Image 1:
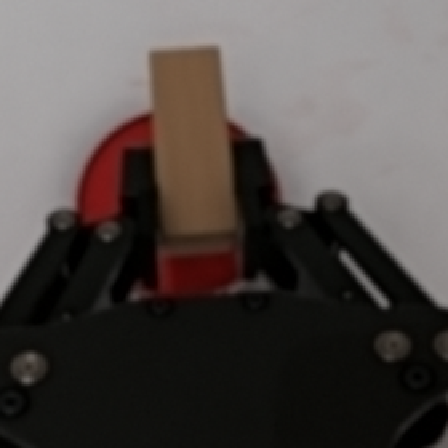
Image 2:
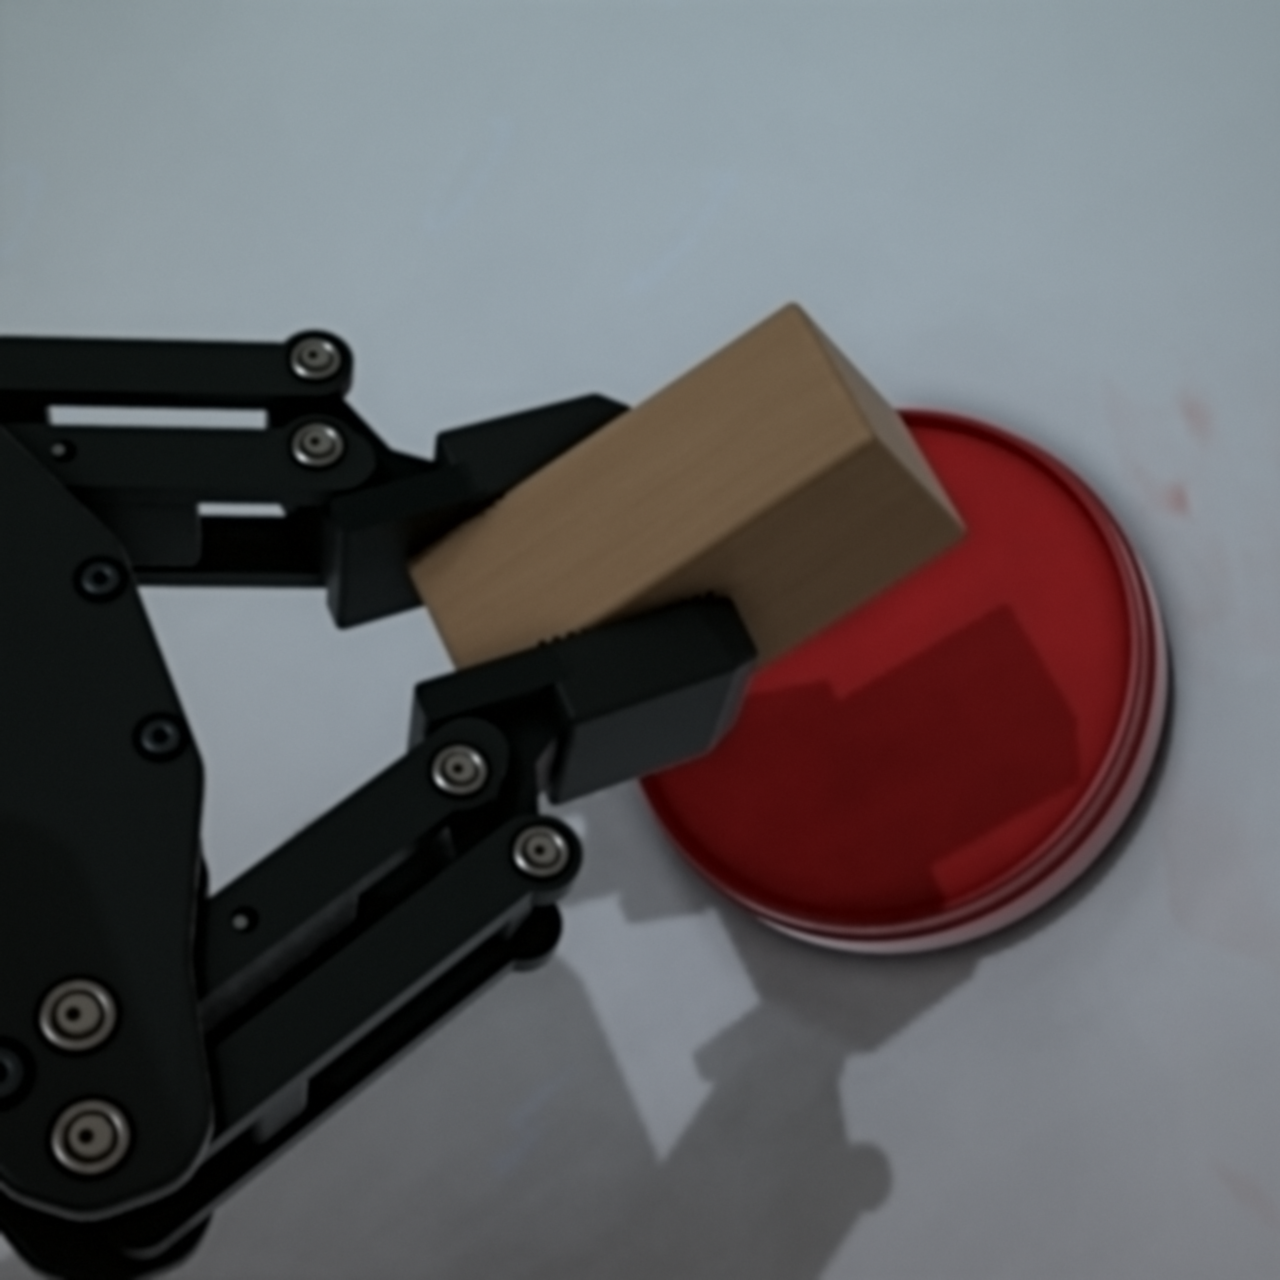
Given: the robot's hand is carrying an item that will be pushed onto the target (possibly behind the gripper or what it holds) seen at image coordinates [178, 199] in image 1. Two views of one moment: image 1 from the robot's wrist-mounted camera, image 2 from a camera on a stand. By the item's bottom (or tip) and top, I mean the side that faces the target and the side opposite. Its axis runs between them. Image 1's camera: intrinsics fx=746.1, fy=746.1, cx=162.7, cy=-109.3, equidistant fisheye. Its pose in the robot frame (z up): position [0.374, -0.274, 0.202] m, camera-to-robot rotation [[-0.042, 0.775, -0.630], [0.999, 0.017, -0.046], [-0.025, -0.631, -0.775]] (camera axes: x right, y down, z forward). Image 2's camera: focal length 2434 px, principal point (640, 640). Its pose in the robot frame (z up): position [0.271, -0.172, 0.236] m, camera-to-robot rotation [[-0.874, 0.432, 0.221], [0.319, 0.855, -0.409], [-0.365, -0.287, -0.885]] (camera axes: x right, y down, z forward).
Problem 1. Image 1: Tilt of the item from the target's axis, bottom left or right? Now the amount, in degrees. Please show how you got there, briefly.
Bottom at (190, 170)
20 mm back along its center line: (191, 148)
If it were straight, that would be at (190, 144)
The difference has a component of 0.2 px right
At about 4.28 px/mm, that's 0.2 / 4.28 = 0.0 mm
Its top leans asin(0.0 / 20) = 0° that way
Answer: 0 deg
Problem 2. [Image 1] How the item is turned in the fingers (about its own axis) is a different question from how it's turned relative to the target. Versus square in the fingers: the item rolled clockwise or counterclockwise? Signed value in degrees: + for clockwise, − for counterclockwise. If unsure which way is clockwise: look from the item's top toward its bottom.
-1
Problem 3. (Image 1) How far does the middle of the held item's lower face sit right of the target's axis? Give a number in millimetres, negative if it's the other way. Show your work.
Bottom at (190, 170), target at (178, 199)
Gap along the axis ≈ 39.7 mm
Pushed straight on, it lands at (189, 208)
Its miss has a component of 10.7 px right
Scale that way ≈ 3.26 px/mm
Offset = 10.7 / 3.26 = 3.3 mm
Answer: +3.3
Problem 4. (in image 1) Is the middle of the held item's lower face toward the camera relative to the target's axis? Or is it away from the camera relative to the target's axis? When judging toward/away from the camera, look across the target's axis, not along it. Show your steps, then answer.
Image 1: bottom at (190, 170), target at (178, 199)
Image 2: bottom at (748, 591), target at (870, 660)
Let g be the gap along the axis, d the offset away from image 1's camera, and s the offset to the right in image 1
s ≈ 3.3 mm
In image 1 it looks 7.7 mm out along the axis: 0.27 g + 0.96 d - 0.03 s = 7.7
In image 2 it looks 13.7 mm out along the axis: 0.4 g - 0.3 d - 0.87 s = 13.7
Solving: g = 39.2 mm, d = -2.9 mm
Answer: toward
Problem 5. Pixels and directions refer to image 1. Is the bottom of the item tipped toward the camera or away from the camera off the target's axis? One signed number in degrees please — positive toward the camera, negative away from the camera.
-3
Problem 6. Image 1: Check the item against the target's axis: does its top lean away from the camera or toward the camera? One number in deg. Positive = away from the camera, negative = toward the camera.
-3
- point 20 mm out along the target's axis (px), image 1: (178, 181)
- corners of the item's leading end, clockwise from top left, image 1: (152, 93), (214, 88), (230, 251), (163, 256)
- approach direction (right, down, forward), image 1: [0.02, 0.63, 0.78]
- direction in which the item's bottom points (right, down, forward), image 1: [0.02, 0.59, 0.80]
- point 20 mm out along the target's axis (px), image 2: (819, 609)
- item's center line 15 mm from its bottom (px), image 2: (691, 548)
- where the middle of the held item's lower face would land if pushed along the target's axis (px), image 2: (859, 695)
